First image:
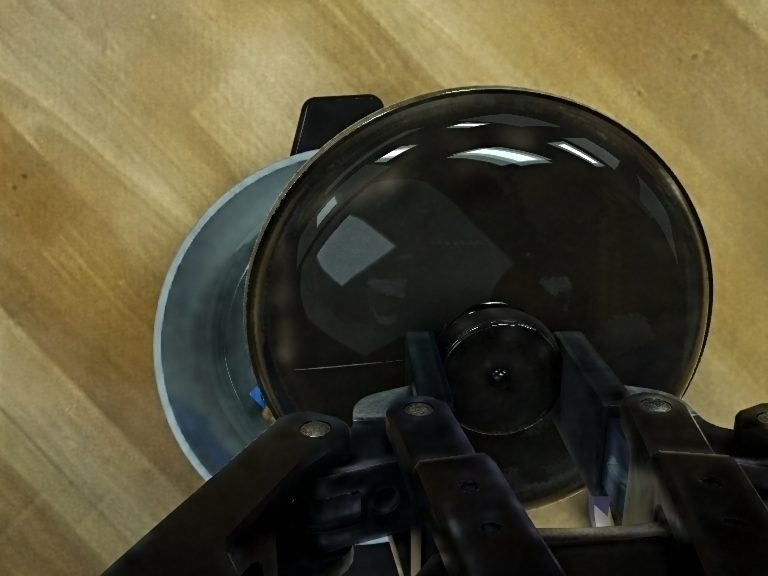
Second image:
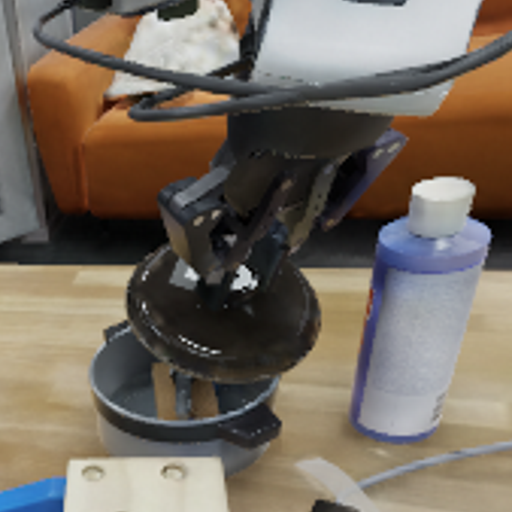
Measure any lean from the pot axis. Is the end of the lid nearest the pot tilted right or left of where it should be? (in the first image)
left
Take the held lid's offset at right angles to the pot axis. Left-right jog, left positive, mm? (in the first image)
34 mm
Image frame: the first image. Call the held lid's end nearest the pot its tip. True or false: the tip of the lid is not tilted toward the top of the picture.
False
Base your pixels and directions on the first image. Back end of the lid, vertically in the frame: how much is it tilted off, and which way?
23°, down
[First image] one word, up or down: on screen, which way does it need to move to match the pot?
down
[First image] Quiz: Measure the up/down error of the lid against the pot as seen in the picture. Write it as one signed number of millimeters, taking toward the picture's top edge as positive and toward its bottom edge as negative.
+7 mm
